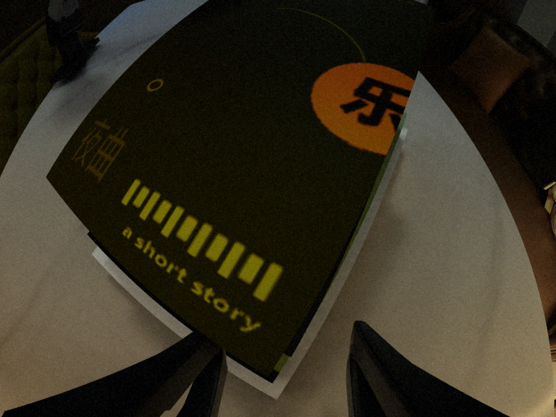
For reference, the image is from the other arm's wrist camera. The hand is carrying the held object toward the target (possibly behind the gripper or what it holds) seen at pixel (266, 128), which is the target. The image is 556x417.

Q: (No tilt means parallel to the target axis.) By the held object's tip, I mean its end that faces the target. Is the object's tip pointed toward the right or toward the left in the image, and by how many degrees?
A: Toward the right, 9.1°
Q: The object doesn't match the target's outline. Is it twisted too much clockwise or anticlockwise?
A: clockwise
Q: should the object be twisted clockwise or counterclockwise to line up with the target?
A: counterclockwise
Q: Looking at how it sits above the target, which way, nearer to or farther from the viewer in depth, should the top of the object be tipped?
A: Away from the viewer
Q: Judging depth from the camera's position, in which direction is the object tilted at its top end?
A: Toward the camera's position
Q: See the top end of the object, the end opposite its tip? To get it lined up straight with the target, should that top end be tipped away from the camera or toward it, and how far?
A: Away from the camera, 8.6 degrees.
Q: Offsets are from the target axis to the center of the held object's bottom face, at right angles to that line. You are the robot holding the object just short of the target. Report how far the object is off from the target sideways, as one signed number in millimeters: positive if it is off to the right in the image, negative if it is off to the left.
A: -2.1 mm
